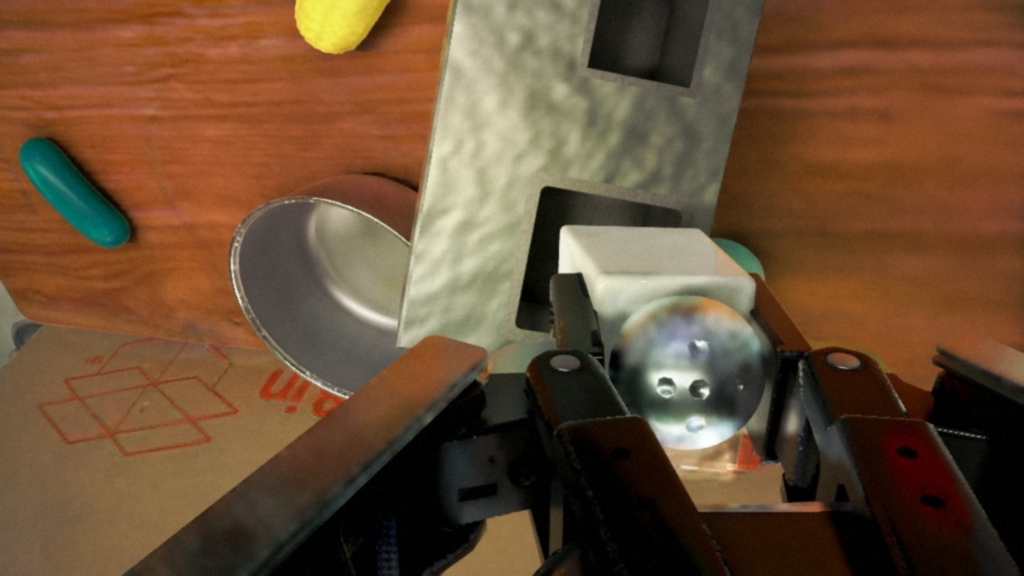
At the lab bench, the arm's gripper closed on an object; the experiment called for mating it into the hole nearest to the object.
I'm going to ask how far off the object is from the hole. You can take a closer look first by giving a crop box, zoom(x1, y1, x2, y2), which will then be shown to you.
zoom(500, 60, 910, 470)
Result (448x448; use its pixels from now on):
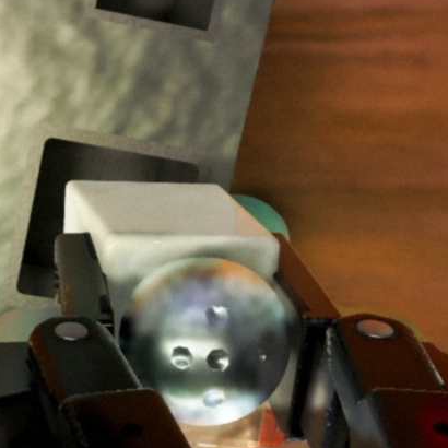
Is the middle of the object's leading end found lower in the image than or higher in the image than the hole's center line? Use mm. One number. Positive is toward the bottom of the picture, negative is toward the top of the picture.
+3.8
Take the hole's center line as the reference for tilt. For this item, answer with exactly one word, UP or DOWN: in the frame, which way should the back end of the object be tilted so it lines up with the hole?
DOWN
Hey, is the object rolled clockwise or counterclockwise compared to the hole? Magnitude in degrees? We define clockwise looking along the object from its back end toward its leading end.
9.0° counterclockwise
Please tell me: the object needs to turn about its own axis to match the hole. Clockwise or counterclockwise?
Clockwise
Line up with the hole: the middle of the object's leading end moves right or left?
Left
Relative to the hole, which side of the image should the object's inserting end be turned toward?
Left
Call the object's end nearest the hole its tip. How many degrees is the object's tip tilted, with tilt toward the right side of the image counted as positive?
6.1°
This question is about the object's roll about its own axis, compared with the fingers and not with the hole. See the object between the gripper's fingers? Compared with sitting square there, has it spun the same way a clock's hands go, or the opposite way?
It has spun the same way as a clock's hands, by 1.7°.
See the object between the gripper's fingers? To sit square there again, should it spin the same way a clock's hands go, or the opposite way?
It should spin the opposite way to a clock's hands, by 1.7°.
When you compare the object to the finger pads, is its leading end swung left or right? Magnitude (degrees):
0.2° left
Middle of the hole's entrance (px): (107, 228)
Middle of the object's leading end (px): (139, 258)
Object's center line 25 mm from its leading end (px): (157, 281)
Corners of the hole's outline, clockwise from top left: (45, 136), (200, 164), (166, 316), (15, 292)
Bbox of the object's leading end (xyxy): [59, 179, 221, 334]
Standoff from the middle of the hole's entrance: 15.6 mm
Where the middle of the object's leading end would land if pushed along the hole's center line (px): (123, 243)
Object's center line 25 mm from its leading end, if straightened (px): (170, 286)
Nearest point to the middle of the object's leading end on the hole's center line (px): (122, 242)
